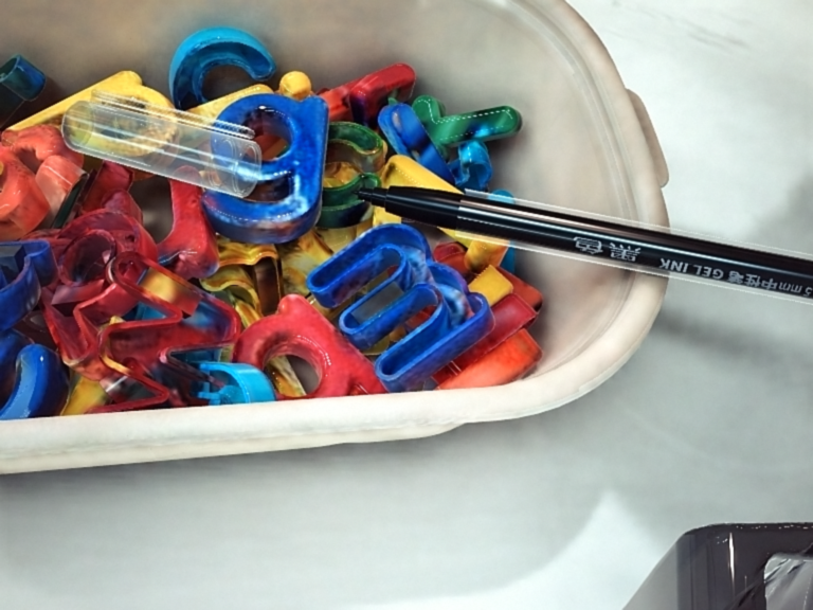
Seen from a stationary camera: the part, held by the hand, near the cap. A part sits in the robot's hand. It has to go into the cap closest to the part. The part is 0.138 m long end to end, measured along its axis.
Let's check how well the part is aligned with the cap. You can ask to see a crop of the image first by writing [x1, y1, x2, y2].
[140, 0, 530, 390]
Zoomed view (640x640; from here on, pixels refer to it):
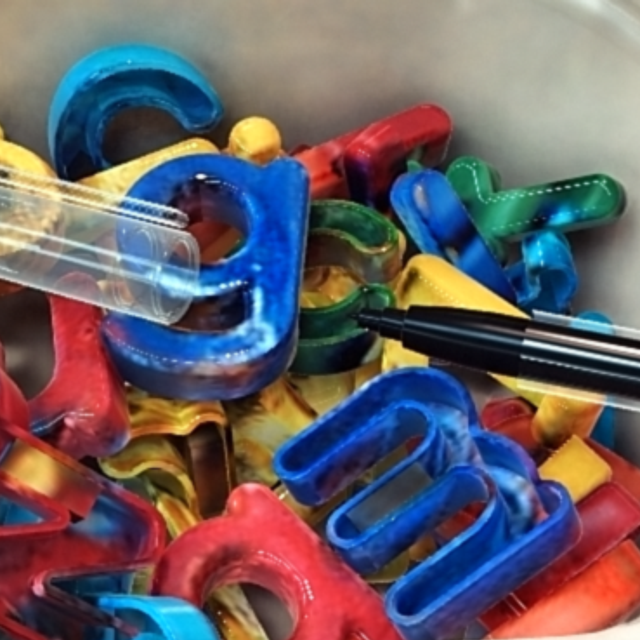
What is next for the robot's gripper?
Tilt the part's back end 4° down in the image and 6° closer to the camera, pivoting on its leading end. Move the part 2.5 mm farther from the camera. Then guide it straight in.
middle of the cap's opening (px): (179, 279)
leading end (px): (342, 314)
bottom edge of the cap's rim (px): (170, 315)
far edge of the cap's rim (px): (194, 282)
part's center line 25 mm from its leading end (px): (575, 358)
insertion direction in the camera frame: [-0.94, -0.27, 0.23]
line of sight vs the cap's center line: 65°
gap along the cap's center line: 20.2 mm
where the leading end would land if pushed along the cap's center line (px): (171, 269)
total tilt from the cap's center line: 7°
